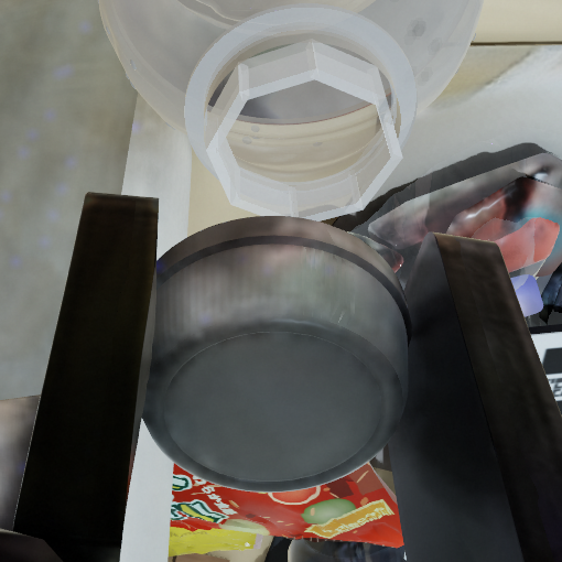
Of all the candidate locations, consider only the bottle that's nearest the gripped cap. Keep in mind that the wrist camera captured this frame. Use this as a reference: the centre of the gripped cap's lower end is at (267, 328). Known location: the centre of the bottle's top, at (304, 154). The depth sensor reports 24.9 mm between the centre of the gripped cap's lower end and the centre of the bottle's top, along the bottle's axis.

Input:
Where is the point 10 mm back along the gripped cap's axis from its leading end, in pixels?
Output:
(272, 401)
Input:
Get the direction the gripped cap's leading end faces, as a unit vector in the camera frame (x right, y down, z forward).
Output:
[0.03, -0.58, 0.82]
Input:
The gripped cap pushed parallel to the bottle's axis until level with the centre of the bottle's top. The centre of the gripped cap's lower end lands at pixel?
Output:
(261, 183)
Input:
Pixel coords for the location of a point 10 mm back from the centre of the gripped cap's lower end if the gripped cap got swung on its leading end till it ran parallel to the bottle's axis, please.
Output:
(271, 406)
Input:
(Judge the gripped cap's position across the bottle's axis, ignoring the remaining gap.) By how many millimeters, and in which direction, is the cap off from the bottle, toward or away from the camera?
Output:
4 mm away from the camera
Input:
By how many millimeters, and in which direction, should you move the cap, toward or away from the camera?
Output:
4 mm toward the camera
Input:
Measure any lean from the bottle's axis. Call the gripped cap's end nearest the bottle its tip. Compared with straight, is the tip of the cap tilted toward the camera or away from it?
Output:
The tip is tilted 4.2° away from the camera.
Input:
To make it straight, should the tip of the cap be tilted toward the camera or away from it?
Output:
The tip should be tilted 4.2° toward the camera.
